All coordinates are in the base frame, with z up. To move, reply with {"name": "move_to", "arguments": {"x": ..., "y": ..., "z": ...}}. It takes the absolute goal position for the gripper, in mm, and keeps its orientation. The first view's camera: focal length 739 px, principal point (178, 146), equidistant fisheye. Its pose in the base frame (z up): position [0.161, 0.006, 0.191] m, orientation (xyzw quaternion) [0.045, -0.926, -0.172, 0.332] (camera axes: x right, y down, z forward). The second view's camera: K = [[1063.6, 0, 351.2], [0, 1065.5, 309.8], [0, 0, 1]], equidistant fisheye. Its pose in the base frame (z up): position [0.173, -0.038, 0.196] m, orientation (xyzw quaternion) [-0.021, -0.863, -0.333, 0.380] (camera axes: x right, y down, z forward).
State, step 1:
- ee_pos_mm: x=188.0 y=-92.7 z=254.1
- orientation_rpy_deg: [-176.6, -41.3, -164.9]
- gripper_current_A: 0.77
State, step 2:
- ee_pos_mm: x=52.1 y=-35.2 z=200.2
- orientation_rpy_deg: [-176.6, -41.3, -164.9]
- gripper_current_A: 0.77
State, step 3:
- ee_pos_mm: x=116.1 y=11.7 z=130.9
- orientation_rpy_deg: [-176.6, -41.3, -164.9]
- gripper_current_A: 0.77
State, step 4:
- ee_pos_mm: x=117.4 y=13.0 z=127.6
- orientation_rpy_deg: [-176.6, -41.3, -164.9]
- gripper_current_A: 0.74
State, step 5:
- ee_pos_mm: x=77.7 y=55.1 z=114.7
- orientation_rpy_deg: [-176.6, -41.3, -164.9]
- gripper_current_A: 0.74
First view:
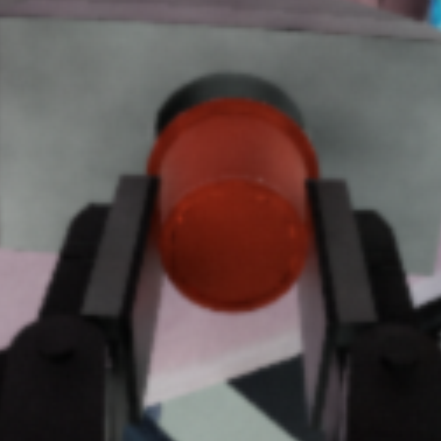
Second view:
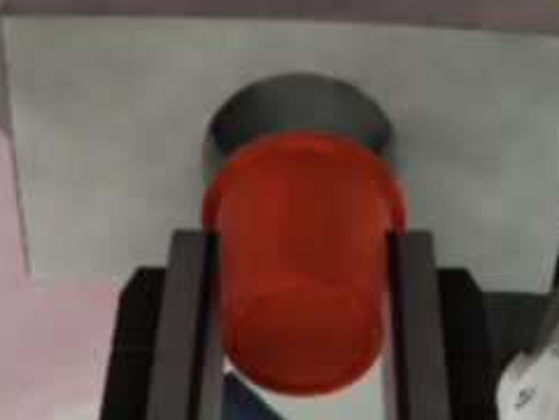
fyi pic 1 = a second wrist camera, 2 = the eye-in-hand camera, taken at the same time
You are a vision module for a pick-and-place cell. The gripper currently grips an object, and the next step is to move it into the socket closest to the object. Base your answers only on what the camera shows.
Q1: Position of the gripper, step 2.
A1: x=52.1 y=-35.2 z=200.2
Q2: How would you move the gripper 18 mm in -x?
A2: {"name": "move_to", "arguments": {"x": 59.7, "y": 55.1, "z": 114.7}}
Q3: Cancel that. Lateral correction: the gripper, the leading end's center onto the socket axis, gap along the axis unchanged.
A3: {"name": "move_to", "arguments": {"x": 78.1, "y": 54.9, "z": 114.3}}
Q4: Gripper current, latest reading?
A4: 0.74 A
